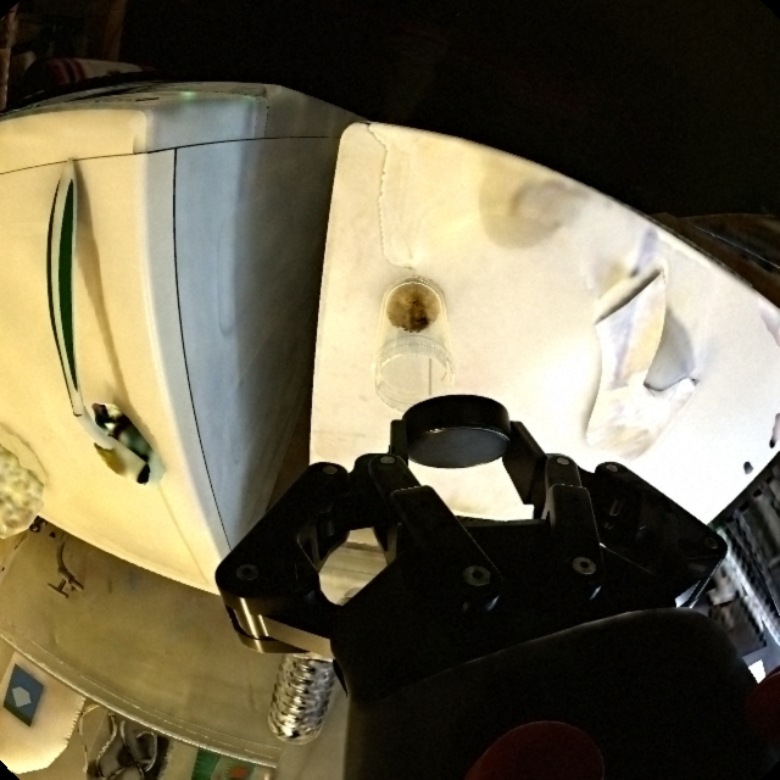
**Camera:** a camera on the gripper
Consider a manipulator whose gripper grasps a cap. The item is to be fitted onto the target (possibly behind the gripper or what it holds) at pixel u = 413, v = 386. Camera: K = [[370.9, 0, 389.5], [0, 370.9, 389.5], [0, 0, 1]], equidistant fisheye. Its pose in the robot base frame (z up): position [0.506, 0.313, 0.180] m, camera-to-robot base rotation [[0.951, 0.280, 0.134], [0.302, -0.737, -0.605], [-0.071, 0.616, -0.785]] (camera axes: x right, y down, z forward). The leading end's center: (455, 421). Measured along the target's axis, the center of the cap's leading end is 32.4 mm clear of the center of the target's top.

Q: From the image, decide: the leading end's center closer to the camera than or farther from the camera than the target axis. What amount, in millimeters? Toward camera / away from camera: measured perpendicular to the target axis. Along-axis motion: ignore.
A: closer, 3.2 mm
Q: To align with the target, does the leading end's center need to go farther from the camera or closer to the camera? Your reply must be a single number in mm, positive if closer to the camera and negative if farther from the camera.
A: -3.2
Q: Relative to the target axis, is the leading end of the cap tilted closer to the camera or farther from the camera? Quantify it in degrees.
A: closer, 20°
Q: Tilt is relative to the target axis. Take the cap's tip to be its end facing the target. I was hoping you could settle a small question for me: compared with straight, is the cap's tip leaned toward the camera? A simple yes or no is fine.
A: Yes
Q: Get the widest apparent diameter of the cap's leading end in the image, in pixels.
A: 108 px
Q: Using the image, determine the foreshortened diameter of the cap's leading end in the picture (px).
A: 49 px
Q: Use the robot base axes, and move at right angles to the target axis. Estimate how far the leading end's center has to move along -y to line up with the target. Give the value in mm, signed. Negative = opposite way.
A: 11.0
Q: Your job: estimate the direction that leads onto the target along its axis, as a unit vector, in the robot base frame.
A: [0.00, 0.00, -1.00]
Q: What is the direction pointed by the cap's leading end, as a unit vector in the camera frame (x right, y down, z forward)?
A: [0.03, -0.85, 0.52]
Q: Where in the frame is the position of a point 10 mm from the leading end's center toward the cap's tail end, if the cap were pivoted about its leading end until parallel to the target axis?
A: (456, 437)
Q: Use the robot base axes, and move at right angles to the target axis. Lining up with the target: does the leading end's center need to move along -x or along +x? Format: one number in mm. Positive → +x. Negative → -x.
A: -17.7
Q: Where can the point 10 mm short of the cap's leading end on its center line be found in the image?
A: (456, 441)
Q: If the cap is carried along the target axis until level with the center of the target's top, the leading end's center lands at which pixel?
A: (451, 380)
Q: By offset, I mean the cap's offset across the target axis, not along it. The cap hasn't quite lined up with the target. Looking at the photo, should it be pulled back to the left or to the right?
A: It should be pulled back to the left.
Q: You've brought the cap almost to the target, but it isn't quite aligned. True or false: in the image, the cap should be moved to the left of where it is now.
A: True
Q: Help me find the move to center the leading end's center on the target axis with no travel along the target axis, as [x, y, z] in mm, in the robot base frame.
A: [-17.7, -11.0, 0.0]
